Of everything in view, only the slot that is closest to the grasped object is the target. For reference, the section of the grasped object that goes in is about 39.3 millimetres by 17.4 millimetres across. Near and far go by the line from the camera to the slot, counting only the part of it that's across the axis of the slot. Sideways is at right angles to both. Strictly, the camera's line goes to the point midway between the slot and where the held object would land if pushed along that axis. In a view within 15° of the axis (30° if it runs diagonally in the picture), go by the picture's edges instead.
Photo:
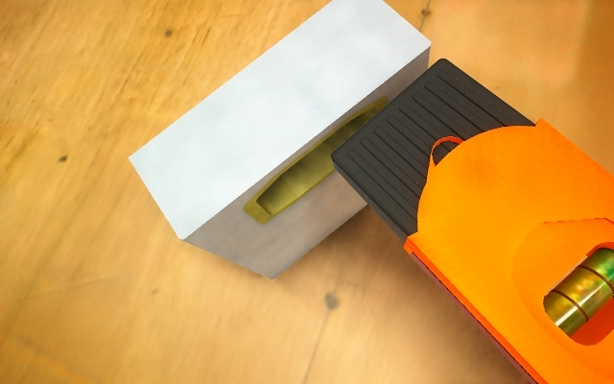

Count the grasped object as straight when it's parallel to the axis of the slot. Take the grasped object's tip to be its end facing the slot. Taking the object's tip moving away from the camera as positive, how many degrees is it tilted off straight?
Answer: -4°
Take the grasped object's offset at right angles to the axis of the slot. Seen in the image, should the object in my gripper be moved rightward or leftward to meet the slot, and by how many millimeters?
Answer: Leftward, 22.9 mm
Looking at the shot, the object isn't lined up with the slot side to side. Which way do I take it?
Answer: Left
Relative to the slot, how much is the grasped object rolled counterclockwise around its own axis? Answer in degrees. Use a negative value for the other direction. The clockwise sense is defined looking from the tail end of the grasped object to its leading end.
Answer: 0
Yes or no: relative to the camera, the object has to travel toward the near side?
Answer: No
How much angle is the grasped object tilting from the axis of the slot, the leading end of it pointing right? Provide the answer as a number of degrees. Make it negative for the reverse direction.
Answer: -2
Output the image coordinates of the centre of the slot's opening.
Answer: (320, 163)
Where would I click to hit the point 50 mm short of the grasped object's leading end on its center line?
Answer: (538, 254)
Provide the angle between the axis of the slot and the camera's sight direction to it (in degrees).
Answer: 67°
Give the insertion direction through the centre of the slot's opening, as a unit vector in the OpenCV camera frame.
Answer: [-0.59, -0.72, 0.36]
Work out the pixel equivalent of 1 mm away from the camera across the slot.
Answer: 1.4
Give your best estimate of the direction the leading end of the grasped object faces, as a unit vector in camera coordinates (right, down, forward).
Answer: [-0.64, -0.71, 0.30]
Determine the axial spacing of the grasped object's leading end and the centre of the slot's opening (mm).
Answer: 6.0 mm
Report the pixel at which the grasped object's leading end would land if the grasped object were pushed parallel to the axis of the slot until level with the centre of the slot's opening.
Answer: (370, 96)
